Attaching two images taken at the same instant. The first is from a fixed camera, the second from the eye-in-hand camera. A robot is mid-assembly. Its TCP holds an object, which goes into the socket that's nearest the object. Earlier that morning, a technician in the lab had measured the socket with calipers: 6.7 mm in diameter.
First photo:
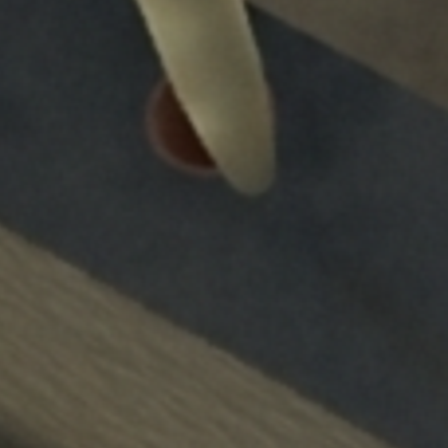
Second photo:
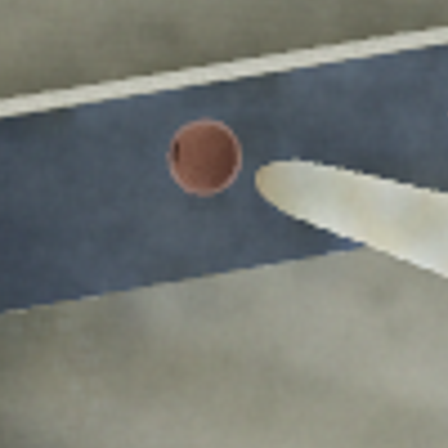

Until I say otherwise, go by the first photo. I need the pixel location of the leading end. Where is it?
[254, 179]
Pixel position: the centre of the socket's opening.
[210, 115]
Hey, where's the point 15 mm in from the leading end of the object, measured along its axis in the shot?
[218, 78]
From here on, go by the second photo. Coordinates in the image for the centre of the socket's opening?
[204, 157]
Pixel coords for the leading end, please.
[266, 178]
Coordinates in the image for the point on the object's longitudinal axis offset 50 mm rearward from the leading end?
[366, 207]
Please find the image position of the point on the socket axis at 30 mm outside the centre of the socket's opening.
[263, 166]
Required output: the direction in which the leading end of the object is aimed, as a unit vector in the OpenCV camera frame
[-0.19, 0.11, 0.97]
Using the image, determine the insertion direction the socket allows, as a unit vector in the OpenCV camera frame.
[-0.22, 0.13, 0.97]
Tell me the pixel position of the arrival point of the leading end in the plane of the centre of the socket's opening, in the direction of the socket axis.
[260, 177]
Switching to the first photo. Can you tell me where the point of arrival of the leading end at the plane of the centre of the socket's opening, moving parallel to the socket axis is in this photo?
[259, 198]
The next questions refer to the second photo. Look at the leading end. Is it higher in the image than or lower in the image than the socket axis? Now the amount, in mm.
Lower, 2.1 mm
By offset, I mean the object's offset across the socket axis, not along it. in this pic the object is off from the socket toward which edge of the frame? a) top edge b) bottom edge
b
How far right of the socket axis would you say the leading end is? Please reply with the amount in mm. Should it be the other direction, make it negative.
5.9
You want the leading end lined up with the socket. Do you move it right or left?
Left
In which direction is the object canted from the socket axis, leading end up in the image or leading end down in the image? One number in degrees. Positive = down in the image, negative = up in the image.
-1
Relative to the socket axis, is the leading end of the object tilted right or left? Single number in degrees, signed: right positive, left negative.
2
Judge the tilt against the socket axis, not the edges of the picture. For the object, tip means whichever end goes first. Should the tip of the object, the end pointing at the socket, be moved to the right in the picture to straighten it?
No
